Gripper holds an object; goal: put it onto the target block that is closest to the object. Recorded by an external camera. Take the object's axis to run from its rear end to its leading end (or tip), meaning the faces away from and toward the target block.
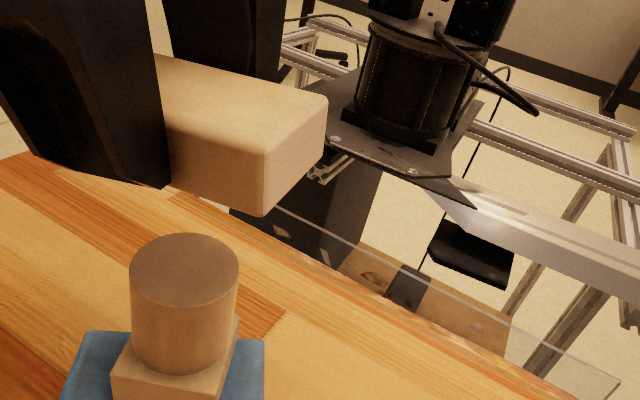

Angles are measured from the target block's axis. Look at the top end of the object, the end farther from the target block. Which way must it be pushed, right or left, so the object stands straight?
Right
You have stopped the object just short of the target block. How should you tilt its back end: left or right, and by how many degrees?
Right, 7°
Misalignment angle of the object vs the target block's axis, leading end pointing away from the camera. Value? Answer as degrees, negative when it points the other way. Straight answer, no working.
-2
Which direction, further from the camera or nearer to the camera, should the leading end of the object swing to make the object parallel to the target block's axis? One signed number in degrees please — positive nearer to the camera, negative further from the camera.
-2
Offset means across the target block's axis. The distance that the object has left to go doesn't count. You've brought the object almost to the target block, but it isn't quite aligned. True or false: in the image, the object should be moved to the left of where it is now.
False
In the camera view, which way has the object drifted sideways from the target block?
To the left
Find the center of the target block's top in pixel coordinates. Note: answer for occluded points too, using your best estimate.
(186, 265)
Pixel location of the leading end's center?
(176, 148)
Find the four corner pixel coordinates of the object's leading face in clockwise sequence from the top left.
(21, 137), (118, 97), (324, 158), (262, 223)
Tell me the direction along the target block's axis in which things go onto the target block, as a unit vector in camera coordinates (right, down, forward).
[-0.21, 0.81, 0.55]
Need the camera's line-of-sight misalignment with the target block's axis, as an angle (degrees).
46°
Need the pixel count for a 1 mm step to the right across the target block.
3.8
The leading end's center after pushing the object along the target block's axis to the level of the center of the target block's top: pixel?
(172, 264)
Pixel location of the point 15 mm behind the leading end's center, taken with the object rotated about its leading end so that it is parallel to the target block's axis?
(178, 86)
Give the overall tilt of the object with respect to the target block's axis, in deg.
7°
